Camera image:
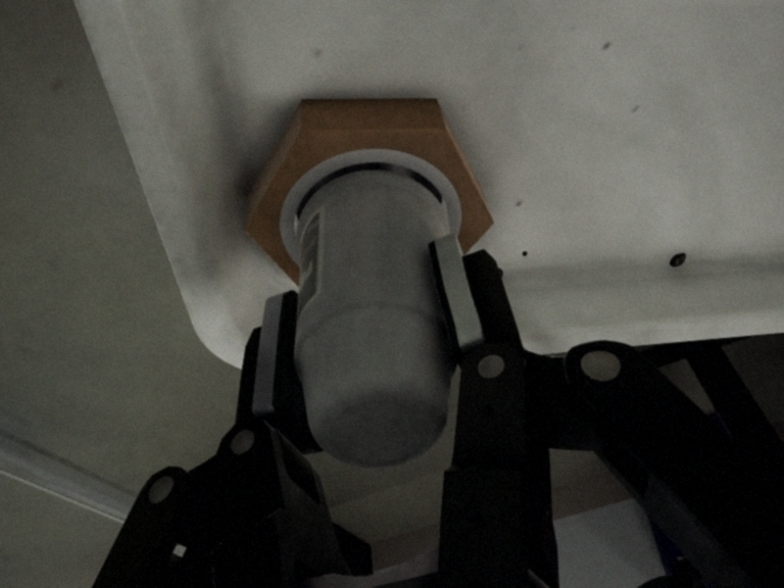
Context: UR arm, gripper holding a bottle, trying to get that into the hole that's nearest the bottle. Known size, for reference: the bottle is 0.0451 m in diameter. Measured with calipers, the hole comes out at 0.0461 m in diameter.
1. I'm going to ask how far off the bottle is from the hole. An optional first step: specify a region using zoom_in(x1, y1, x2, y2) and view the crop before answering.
zoom_in(190, 140, 630, 580)
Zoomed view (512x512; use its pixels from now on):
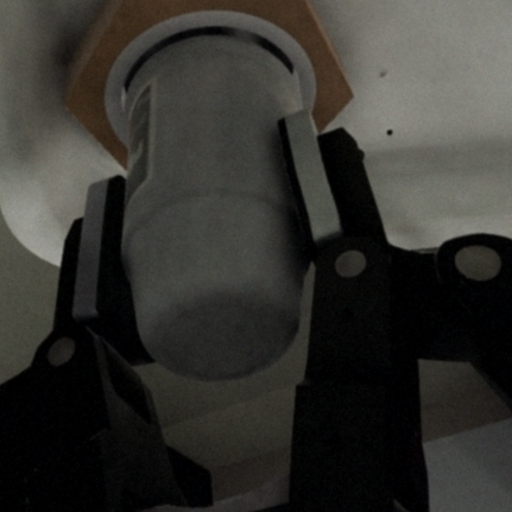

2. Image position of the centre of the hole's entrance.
(211, 102)

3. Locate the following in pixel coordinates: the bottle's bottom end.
(213, 114)

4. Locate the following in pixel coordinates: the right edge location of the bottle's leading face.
(301, 106)

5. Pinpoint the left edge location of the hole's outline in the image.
(123, 112)

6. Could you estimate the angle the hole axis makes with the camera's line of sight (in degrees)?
40

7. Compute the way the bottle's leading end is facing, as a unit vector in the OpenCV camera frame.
[-0.04, -0.61, 0.79]

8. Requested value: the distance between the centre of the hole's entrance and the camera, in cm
17.7 cm

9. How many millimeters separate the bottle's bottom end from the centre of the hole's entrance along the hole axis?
3.7 mm

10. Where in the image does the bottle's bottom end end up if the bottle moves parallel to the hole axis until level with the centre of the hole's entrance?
(212, 105)

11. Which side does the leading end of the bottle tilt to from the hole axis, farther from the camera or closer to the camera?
farther

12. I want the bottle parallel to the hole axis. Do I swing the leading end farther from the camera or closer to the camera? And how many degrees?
9 degrees closer

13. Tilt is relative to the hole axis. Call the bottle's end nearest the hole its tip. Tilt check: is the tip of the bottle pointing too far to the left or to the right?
right

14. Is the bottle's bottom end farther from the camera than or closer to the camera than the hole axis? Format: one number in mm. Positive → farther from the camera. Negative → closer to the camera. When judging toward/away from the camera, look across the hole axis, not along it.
1.1

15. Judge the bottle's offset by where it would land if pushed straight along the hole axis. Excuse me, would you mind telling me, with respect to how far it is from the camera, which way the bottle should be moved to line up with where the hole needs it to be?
Nearer the camera
